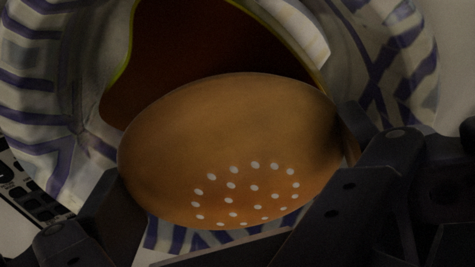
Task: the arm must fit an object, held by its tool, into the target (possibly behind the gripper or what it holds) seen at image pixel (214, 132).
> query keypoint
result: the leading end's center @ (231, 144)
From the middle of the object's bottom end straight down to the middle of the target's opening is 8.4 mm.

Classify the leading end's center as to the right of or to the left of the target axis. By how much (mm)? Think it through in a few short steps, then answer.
Leading end at (231, 144), target at (214, 132)
Gap along the axis ≈ 8.4 mm
Pushed straight in, it lands at (232, 127)
Its miss has a component of 17.1 px to the right
Scale that way ≈ 2.91 px/mm
Offset = 17.1 / 2.91 = 5.9 mm
=> Right, 5.9 mm
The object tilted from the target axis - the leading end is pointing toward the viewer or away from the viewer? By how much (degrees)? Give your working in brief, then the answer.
Leading end at (231, 144)
20 mm back along its center line: (241, 195)
If it were straight, that would be at (231, 189)
The difference has a component of 6.7 px away from the viewer
At about 2.22 px/mm, that's 6.7 / 2.22 = 3.0 mm
Its tail end leans asin(3.0 / 20) = 9° that way, so its leading end points toward the viewer
=> Toward, 9 deg
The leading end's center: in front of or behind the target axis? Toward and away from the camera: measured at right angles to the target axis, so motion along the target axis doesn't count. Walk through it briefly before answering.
Leading end at (231, 144), target at (214, 132)
Gap along the axis ≈ 8.4 mm
Pushed straight in, it lands at (232, 127)
Its miss has a component of 5.1 px toward the viewer
Scale that way ≈ 2.19 px/mm
Offset = 5.1 / 2.19 = 2.3 mm
=> In front
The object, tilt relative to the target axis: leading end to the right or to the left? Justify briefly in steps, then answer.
Leading end at (231, 144)
20 mm back along its center line: (241, 195)
If it were straight, that would be at (231, 189)
The difference has a component of 10.8 px to the right
At about 3.31 px/mm, that's 10.8 / 3.31 = 3.3 mm
Its tail end leans asin(3.3 / 20) = 9° that way, so its leading end points to the left
=> Left
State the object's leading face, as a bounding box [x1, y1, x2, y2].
[125, 68, 332, 200]
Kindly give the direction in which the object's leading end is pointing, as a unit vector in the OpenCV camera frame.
[-0.16, -0.76, 0.63]
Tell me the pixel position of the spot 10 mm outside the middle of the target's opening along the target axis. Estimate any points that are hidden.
(213, 152)
